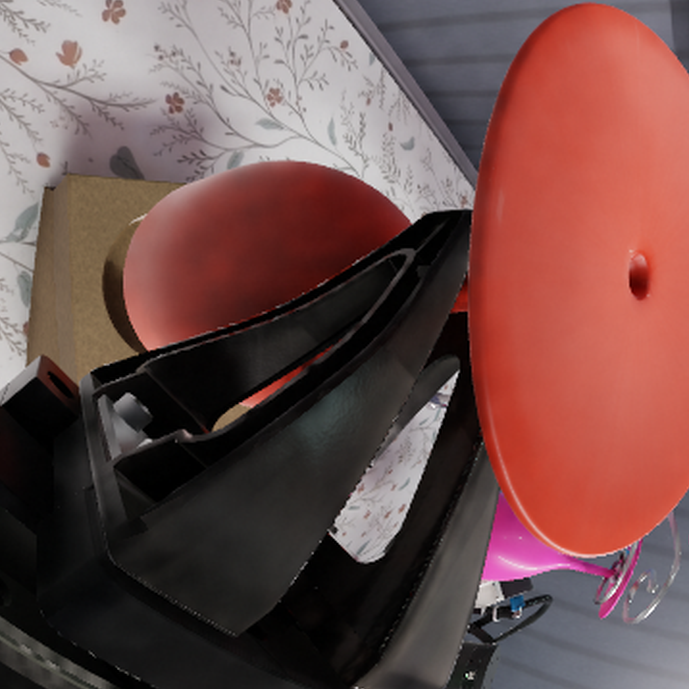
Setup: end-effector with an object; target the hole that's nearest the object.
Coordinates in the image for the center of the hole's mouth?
(180, 287)
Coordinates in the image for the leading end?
(229, 282)
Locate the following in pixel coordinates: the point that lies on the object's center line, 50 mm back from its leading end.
(285, 286)
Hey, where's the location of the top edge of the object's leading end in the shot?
(204, 179)
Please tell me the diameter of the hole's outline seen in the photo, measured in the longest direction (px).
161 px
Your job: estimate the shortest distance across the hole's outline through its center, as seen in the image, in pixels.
144 px
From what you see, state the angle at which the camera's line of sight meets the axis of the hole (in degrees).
26°
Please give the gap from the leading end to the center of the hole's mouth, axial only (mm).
76.8 mm
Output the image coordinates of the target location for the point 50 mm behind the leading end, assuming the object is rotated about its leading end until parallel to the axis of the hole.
(309, 260)
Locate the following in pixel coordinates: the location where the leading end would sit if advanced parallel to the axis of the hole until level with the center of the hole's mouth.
(154, 300)
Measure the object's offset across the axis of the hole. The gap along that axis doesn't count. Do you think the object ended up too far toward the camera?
Yes
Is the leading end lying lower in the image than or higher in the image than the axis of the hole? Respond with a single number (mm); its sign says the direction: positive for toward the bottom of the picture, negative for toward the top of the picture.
+3.4
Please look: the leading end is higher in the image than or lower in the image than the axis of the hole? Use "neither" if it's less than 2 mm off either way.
lower
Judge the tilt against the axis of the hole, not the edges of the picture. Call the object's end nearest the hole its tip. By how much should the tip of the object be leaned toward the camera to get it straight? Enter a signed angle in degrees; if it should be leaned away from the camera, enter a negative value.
13°
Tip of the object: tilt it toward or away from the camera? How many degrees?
Toward, 13°
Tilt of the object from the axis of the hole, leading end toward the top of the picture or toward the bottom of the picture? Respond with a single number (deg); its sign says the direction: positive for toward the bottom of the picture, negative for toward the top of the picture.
-6
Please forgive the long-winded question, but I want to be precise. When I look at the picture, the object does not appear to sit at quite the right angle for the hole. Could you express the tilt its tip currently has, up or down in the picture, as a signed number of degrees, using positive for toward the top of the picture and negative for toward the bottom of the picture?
+6°
